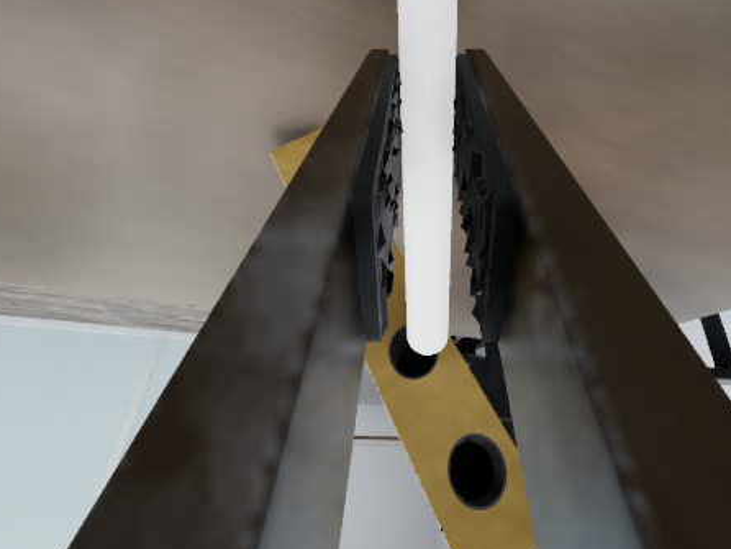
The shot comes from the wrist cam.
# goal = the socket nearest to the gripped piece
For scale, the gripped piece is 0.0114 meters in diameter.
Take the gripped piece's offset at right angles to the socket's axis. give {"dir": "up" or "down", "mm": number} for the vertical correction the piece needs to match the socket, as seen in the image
{"dir": "down", "mm": 2}

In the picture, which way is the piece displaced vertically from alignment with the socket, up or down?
Up

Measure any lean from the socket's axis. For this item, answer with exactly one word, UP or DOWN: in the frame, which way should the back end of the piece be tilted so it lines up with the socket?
DOWN

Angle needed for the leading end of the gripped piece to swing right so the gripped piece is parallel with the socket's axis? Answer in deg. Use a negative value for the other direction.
1.1
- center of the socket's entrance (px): [413, 350]
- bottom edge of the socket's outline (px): [413, 377]
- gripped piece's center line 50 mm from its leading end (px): [427, 190]
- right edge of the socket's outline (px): [436, 350]
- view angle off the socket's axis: 11.4°

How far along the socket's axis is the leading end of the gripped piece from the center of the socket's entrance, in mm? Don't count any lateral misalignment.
Unclear when looking along the axis: roughly 1 to 15 mm. A look from the side would help.
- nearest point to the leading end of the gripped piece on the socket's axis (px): [413, 346]
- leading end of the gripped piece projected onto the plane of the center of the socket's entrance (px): [427, 341]
